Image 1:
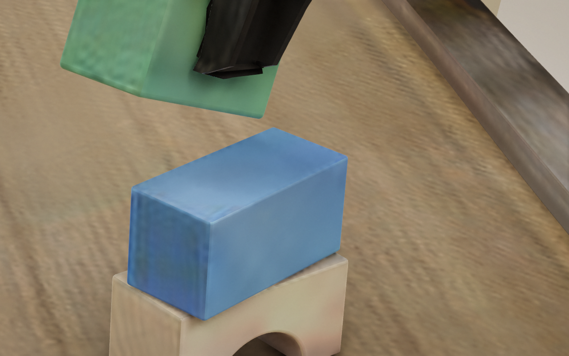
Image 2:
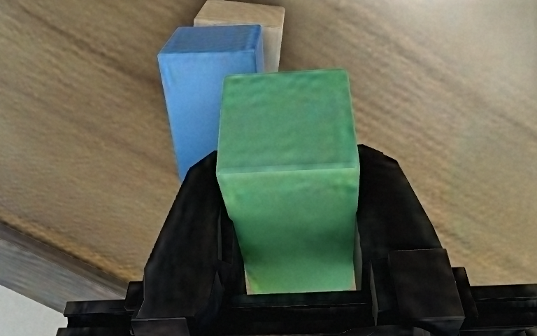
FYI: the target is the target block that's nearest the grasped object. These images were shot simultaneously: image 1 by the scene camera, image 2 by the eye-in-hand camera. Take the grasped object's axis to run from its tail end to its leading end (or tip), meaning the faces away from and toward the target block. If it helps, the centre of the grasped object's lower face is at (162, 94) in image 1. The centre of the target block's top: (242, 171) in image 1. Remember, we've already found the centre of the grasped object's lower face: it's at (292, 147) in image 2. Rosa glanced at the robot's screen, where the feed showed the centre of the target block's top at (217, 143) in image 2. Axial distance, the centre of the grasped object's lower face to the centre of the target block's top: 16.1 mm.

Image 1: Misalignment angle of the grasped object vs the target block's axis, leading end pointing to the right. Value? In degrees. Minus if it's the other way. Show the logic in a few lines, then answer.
Leading end at (162, 94)
20 mm back along its center line: (184, 22)
If it were straight, that would be at (166, 24)
The difference has a component of 17.6 px to the right
At about 3.81 px/mm, that's 17.6 / 3.81 = 4.6 mm
Its tail end leans asin(4.6 / 20) = 13° that way, so its leading end points to the left
Final answer: -13
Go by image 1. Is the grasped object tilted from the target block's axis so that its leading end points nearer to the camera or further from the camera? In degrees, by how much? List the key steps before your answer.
If it were straight, the grasped object would be seen about 67° from end-on
It's seen about 86° from end-on
Its tail end leans 86 - 67 = 19° further from the camera, so its leading end points nearer to the camera
Final answer: Nearer, 19 deg
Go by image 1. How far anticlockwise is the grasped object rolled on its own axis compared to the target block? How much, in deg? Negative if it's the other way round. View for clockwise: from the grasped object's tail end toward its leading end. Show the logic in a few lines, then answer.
Across its leading end, its midline runs from (121, 79) to (205, 110)
Matched to the target block, that would run from (121, 79) to (204, 110)
So it's rolled about 1° anticlockwise
Final answer: 1
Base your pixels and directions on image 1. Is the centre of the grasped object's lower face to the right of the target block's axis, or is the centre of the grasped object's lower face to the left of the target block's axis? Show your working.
Leading end at (162, 94), target block at (242, 171)
Gap along the axis ≈ 16.1 mm
Pushed straight on, it lands at (159, 149)
Its miss has a component of 83.3 px to the left
Scale that way ≈ 3.76 px/mm
Offset = 83.3 / 3.76 = 22.2 mm
Final answer: Left
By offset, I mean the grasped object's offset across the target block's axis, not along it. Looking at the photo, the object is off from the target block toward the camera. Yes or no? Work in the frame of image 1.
No
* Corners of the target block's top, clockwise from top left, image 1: (127, 186), (270, 124), (351, 156), (211, 222)
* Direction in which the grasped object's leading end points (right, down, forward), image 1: [-0.29, 0.95, 0.10]
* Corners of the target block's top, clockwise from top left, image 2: (155, 53), (254, 48), (269, 219), (186, 222)
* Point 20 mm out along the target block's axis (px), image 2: (207, 176)
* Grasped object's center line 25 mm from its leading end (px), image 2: (294, 226)
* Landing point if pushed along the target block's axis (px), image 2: (293, 122)
